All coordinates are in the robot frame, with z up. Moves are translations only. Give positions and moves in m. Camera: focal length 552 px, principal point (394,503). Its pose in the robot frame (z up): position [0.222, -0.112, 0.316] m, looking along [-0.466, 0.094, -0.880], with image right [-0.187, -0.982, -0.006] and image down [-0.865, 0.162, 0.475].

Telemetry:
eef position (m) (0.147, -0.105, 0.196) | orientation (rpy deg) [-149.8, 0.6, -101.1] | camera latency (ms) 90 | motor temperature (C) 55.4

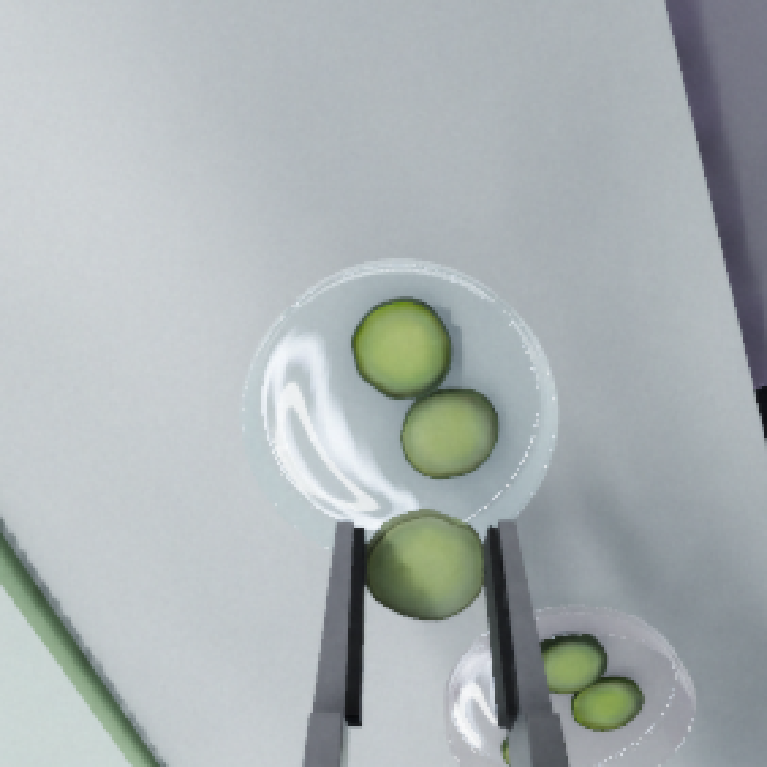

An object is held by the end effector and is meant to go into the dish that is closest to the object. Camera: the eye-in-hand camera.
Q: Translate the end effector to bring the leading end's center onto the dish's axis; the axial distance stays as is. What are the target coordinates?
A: (0.169, -0.103, 0.196)
